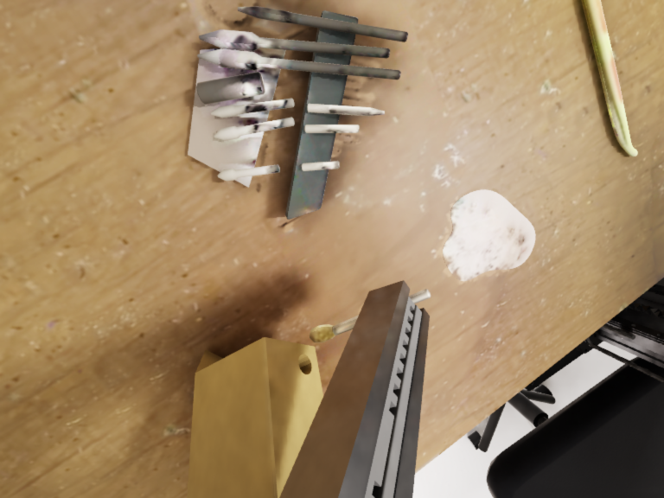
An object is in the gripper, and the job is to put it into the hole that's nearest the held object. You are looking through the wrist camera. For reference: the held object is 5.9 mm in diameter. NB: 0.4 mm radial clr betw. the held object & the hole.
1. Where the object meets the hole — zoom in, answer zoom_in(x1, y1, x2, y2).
zoom_in(260, 290, 360, 390)
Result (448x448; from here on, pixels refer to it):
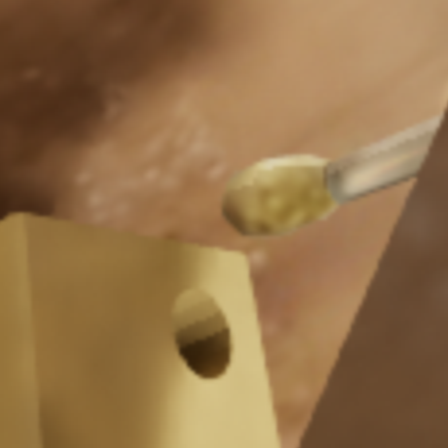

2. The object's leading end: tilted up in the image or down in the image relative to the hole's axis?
Up

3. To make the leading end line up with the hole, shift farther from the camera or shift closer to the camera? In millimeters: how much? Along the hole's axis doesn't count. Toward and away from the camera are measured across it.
6.9 mm closer

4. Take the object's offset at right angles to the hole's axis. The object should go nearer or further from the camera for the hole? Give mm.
Nearer, 6.9 mm.

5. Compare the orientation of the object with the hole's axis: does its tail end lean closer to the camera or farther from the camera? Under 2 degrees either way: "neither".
Closer
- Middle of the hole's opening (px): (202,333)
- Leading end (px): (231,212)
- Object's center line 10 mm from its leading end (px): (328,174)
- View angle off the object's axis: 51 degrees
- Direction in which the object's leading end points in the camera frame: [-0.77, 0.44, 0.46]
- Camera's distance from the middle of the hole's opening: 10.3 cm
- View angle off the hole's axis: 52 degrees
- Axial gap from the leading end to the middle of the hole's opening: 1.6 mm
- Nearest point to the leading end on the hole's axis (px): (219,326)
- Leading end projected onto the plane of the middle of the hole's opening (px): (216,220)
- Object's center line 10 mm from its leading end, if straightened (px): (330,166)
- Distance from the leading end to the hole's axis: 10.0 mm
